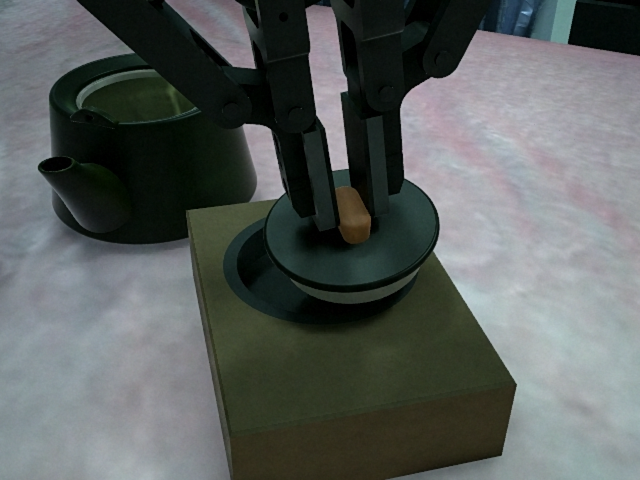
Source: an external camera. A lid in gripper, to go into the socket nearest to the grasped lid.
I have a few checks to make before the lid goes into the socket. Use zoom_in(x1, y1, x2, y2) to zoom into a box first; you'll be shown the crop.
zoom_in(140, 20, 520, 400)
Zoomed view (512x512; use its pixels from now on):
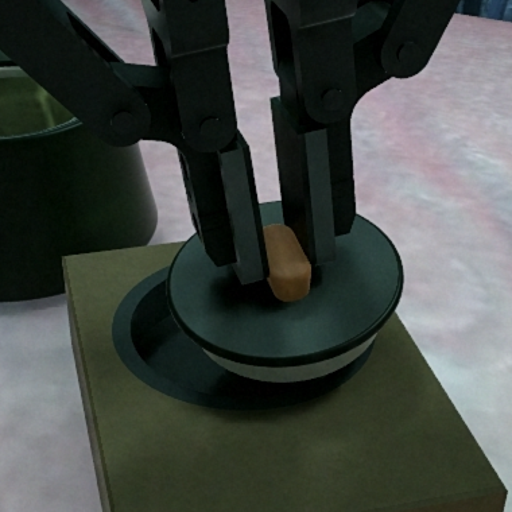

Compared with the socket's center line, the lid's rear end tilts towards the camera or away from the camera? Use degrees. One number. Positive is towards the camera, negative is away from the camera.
9

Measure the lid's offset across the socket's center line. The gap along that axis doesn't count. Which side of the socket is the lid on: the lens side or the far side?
the lens side

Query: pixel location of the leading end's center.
[287, 312]

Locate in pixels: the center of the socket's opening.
[243, 323]

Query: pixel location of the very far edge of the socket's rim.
[246, 261]

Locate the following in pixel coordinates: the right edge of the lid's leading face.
[382, 307]

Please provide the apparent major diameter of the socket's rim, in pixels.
226

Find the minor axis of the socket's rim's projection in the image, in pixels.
135

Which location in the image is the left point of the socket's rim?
[130, 320]

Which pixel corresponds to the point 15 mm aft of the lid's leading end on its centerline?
[283, 269]

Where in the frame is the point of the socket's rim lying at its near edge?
[239, 397]

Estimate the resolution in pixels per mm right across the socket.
3.8

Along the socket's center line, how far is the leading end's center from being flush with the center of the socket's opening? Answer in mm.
7 mm

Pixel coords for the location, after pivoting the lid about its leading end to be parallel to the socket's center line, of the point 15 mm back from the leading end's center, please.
[288, 263]

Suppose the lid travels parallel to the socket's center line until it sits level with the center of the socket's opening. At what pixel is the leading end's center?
[286, 333]
